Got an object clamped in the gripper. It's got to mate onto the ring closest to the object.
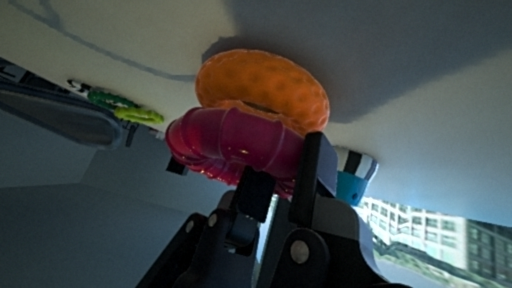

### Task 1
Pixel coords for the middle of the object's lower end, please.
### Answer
(250, 145)

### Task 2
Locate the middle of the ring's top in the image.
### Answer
(255, 124)

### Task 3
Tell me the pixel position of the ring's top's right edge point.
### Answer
(307, 141)

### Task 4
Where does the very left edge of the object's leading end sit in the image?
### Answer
(191, 127)

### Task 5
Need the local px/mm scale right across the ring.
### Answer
1.5

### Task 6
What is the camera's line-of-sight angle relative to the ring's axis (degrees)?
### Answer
71°

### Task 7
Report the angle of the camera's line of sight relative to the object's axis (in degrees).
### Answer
66°

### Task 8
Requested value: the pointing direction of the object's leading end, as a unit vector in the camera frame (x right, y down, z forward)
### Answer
[0.25, -0.87, 0.42]

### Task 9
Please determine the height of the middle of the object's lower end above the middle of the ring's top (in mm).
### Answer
14.1 mm

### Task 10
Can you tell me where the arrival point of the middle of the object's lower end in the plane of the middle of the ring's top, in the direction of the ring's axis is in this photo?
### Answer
(256, 126)

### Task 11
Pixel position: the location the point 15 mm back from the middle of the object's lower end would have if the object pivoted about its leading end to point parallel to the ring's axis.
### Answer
(243, 166)

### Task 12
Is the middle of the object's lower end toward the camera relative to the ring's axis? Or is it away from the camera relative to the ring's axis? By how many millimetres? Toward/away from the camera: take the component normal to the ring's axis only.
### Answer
away, 3.0 mm

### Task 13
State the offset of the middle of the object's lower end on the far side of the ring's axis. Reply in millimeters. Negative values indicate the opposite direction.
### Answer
3.0

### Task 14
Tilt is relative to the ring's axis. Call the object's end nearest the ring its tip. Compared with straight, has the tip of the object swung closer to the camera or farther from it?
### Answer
farther

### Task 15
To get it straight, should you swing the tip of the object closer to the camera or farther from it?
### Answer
closer

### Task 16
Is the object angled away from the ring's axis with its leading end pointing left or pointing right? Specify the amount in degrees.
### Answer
0°

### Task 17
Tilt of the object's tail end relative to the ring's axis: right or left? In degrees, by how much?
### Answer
0°
